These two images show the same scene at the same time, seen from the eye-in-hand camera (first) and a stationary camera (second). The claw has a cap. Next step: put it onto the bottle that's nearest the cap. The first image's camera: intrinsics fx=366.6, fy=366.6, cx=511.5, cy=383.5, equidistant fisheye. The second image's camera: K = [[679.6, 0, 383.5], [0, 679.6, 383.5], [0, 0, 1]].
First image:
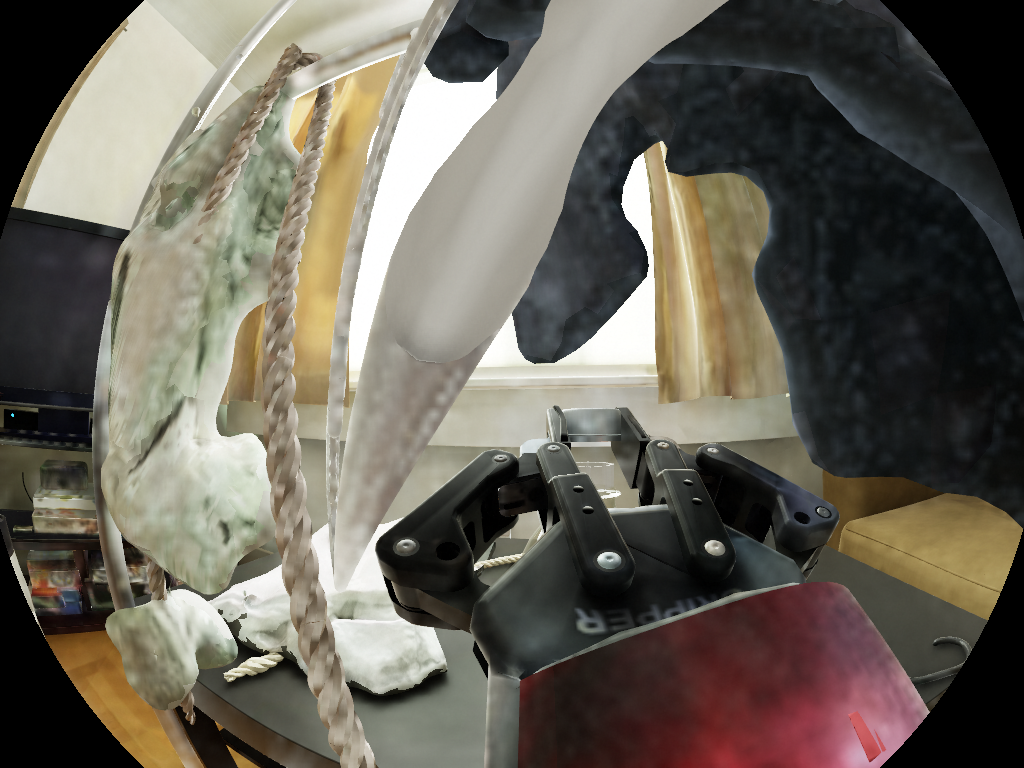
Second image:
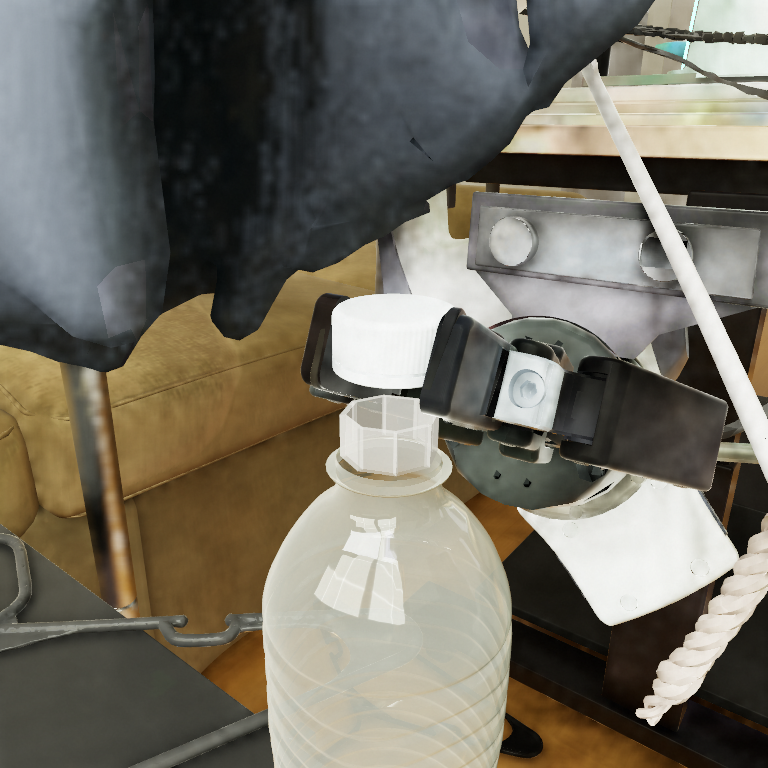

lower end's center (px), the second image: (394, 366)
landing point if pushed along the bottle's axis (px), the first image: (589, 464)
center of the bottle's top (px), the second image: (389, 412)
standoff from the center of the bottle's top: 11 mm
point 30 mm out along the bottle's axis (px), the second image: (391, 285)
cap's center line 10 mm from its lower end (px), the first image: (589, 418)
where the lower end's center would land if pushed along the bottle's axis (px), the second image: (394, 409)
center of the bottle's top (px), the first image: (588, 464)
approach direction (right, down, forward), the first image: [-0.01, 0.99, -0.11]
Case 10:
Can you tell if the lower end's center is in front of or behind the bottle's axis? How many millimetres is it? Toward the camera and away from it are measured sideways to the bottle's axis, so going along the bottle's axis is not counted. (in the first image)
in front, 2 mm
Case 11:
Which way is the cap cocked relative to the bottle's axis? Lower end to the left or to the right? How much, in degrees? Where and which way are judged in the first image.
0°
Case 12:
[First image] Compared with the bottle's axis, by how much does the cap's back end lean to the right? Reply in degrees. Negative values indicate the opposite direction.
0
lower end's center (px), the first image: (590, 441)
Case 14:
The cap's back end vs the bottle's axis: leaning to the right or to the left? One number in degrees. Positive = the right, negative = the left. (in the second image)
0
